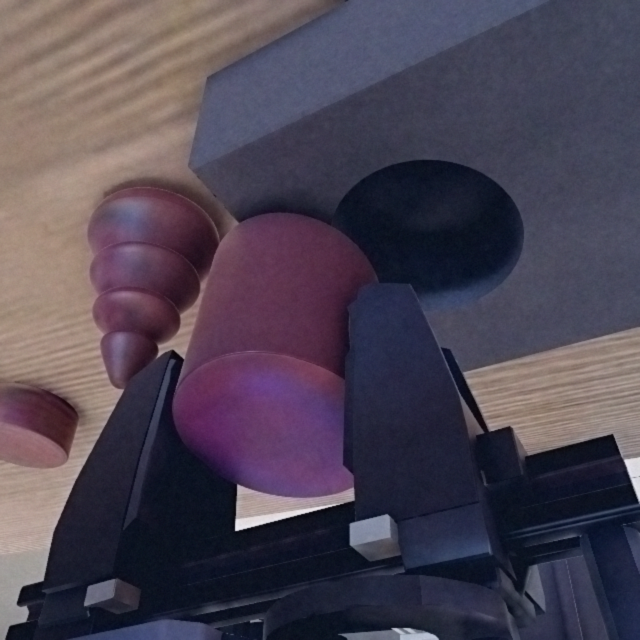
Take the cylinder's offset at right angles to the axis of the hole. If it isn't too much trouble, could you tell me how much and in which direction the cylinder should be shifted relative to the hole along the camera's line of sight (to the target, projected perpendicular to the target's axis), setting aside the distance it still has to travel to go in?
7 mm toward the camera
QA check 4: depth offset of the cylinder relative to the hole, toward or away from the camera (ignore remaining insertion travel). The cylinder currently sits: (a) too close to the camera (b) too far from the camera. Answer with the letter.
b
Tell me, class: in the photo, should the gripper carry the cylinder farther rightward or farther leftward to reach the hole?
It should carry it farther rightward.
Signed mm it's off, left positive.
28 mm
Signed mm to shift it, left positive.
-28 mm
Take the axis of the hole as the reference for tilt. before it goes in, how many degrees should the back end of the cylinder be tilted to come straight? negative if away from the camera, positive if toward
-10.2°
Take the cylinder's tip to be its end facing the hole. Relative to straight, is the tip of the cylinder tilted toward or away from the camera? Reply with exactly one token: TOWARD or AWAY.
AWAY
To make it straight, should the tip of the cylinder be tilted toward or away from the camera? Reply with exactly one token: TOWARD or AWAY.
TOWARD
